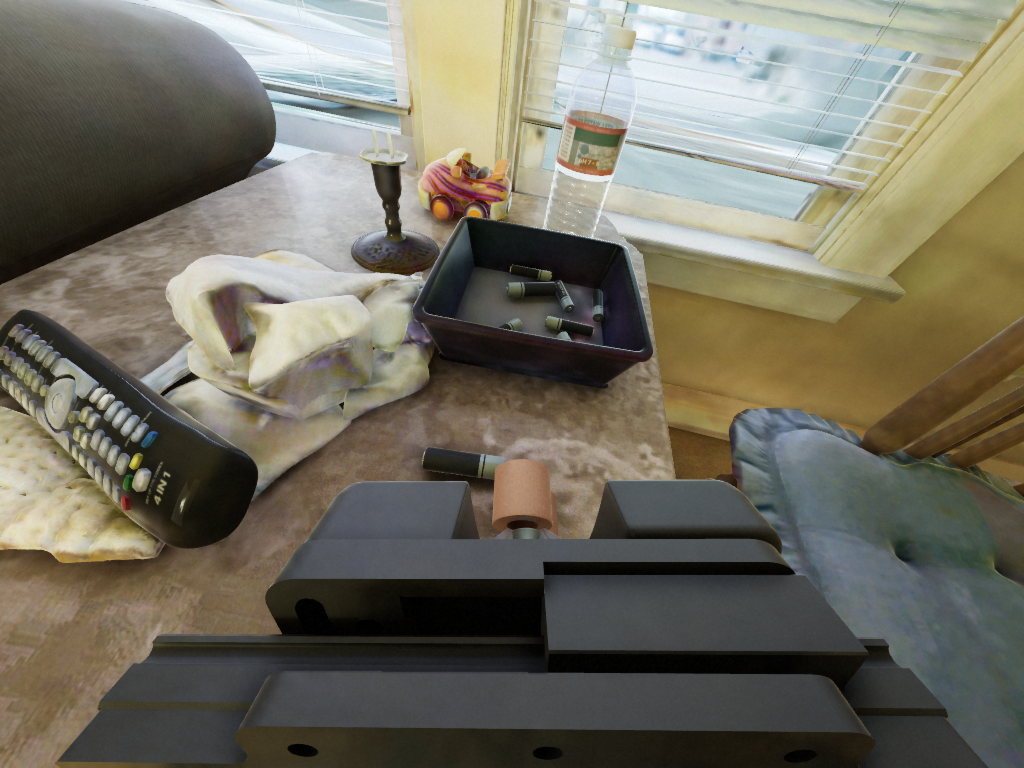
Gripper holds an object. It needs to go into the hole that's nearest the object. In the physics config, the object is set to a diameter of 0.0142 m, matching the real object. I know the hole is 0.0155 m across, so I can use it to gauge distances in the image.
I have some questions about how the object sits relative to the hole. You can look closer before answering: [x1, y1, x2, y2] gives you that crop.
[500, 470, 600, 570]
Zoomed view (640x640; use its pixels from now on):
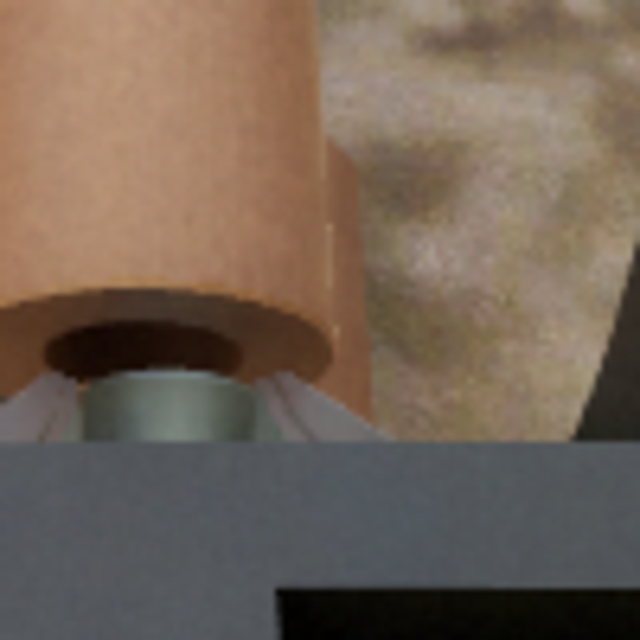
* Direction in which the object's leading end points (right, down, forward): [0.02, -0.76, 0.65]
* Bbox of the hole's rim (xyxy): [41, 320, 244, 389]
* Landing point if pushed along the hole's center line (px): (167, 348)
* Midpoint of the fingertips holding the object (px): (158, 427)
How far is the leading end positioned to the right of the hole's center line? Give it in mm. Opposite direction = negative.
2
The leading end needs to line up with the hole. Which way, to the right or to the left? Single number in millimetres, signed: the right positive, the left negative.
-2
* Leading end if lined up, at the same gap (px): (142, 390)
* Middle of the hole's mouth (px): (142, 356)
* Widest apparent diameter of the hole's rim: 203 px
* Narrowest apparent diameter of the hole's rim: 69 px
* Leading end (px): (167, 382)
